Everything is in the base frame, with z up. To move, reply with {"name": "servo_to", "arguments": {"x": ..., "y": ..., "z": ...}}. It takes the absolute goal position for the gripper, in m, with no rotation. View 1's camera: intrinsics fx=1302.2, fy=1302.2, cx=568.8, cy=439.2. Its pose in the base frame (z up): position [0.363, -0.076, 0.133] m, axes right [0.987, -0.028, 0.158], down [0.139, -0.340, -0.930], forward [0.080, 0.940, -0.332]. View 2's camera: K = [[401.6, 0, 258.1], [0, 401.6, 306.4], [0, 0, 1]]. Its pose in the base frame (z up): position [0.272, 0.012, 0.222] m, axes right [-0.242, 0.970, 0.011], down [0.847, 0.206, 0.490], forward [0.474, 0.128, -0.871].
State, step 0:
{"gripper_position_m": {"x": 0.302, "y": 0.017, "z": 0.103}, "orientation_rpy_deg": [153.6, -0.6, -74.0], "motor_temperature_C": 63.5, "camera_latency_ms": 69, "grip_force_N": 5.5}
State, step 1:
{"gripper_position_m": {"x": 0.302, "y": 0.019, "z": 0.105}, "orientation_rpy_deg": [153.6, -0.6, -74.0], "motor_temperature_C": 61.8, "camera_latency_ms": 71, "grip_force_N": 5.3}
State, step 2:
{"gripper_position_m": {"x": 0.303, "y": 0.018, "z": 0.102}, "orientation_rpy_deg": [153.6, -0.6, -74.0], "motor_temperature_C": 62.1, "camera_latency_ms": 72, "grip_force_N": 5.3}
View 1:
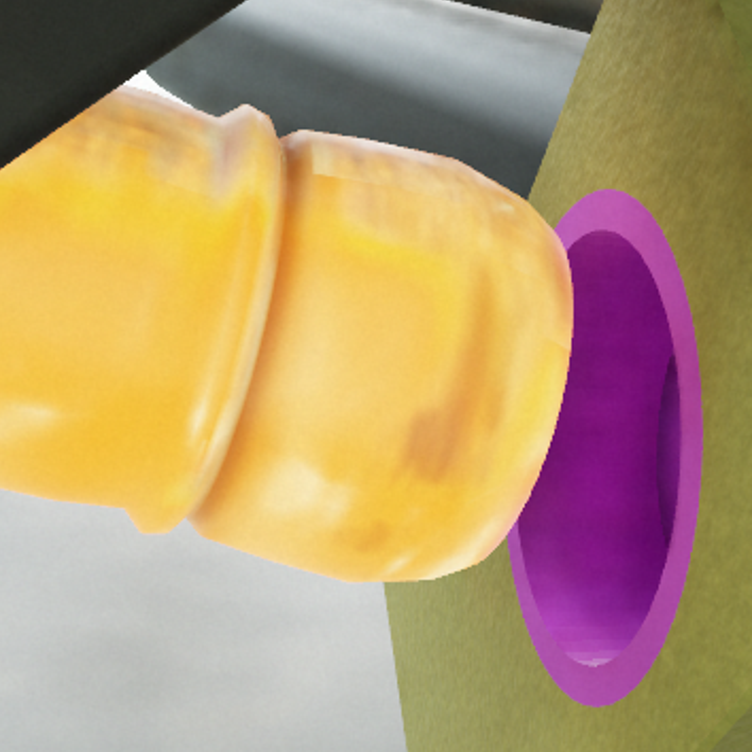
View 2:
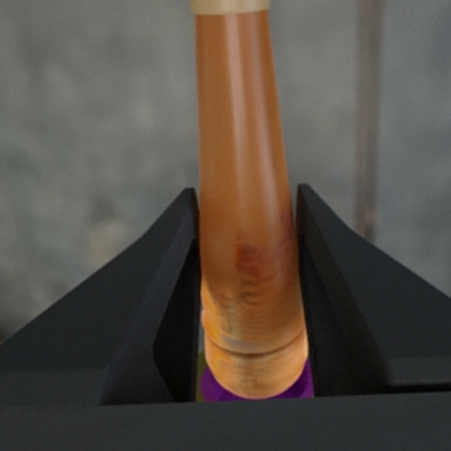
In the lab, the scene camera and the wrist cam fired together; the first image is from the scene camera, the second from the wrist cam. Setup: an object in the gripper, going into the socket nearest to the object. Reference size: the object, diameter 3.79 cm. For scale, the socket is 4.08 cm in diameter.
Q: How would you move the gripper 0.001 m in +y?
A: {"name": "servo_to", "arguments": {"x": 0.303, "y": 0.019, "z": 0.102}}

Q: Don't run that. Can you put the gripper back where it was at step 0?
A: {"name": "servo_to", "arguments": {"x": 0.302, "y": 0.017, "z": 0.103}}
